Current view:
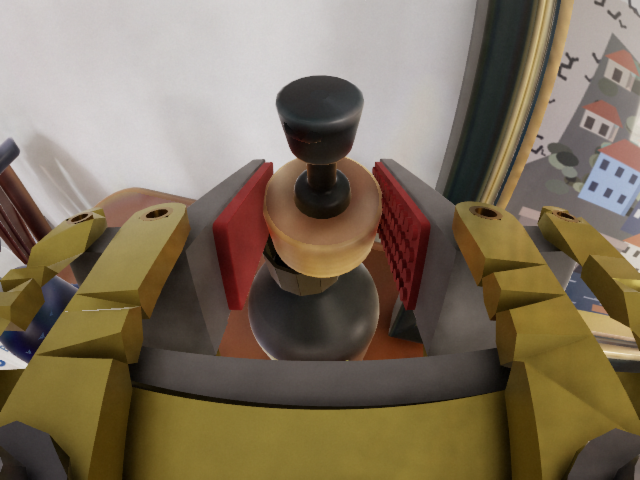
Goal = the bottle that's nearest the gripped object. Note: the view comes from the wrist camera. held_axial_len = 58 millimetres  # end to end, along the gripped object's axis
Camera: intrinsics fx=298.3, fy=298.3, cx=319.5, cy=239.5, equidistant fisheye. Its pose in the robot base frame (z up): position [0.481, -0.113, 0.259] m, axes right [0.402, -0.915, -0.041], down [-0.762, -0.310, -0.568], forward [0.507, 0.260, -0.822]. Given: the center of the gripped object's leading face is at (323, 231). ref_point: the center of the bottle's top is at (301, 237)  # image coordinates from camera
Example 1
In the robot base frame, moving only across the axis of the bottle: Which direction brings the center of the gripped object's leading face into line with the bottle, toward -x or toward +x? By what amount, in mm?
-x, 3 mm
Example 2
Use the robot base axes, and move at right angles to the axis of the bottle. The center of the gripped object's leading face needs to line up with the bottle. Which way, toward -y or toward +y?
+y
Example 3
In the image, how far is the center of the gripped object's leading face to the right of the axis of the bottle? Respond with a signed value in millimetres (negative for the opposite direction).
8
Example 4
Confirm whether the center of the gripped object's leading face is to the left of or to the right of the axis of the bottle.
Right
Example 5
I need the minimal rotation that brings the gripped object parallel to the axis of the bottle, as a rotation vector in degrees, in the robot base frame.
[-4, 6, 0]
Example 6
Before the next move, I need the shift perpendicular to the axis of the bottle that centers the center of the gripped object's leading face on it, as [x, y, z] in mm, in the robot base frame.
[-3.3, 7.4, 0.0]
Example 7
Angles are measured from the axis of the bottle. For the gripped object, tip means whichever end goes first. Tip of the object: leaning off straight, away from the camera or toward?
Away
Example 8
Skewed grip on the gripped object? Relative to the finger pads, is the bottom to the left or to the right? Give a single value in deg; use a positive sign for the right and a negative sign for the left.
0
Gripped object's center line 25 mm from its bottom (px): (322, 188)
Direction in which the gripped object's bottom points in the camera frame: [0.02, 0.47, 0.88]
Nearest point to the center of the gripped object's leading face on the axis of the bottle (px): (301, 231)
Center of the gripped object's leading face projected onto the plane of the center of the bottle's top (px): (323, 236)
